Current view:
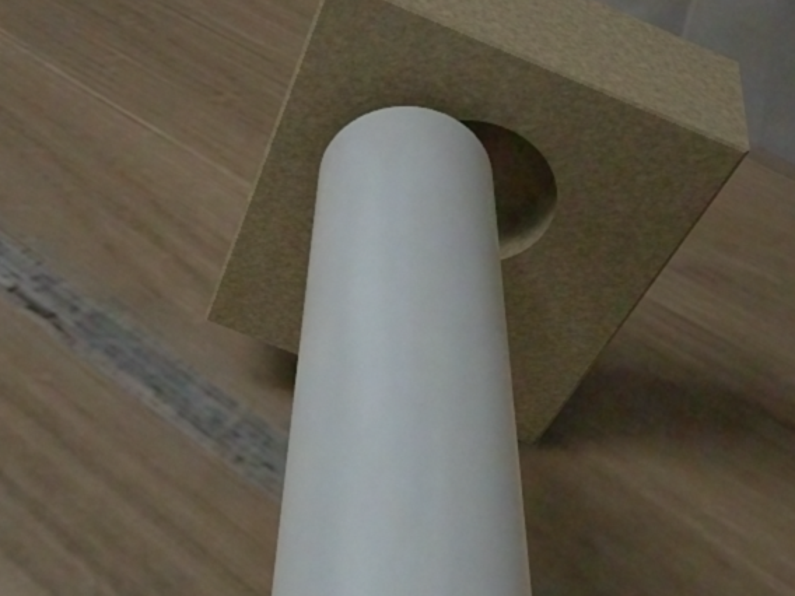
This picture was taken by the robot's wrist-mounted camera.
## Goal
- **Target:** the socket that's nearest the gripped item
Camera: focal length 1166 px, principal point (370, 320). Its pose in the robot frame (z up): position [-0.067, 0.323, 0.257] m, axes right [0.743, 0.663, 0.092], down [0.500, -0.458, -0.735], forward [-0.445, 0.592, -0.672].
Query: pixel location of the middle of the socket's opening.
(470, 194)

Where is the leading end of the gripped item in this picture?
(405, 178)

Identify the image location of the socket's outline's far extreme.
(454, 260)

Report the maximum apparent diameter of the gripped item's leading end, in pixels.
171 px

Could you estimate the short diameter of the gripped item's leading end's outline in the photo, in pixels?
143 px

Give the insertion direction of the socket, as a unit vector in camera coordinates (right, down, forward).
[0.17, -0.65, 0.74]

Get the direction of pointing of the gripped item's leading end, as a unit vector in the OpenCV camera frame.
[0.03, -0.65, 0.76]

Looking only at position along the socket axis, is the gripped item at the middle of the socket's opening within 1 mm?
No

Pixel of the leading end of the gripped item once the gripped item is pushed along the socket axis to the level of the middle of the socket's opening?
(411, 156)

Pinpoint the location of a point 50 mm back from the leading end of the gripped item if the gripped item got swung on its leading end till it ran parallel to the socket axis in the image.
(370, 313)

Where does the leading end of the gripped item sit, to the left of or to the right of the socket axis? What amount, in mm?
Left, 16.4 mm

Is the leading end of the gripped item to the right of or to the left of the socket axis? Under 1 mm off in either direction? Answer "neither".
Left

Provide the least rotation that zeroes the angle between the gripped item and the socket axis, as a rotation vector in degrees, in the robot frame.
[2, 1, -8]

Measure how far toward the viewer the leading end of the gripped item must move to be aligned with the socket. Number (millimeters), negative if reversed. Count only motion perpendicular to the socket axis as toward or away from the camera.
-7.5

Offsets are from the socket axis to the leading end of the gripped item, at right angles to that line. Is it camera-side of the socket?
Yes.

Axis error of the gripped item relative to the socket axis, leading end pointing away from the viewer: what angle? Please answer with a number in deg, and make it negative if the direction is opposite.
2.4

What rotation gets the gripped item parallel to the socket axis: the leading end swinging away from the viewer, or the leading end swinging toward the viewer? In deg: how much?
Toward, 2.4°

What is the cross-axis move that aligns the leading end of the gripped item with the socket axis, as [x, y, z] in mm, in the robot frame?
[13.6, 8.5, -8.3]

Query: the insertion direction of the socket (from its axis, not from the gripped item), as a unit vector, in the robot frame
[-0.53, 0.85, 0.00]

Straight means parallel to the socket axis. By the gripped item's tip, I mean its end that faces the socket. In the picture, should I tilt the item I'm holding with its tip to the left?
No

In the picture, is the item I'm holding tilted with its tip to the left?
Yes
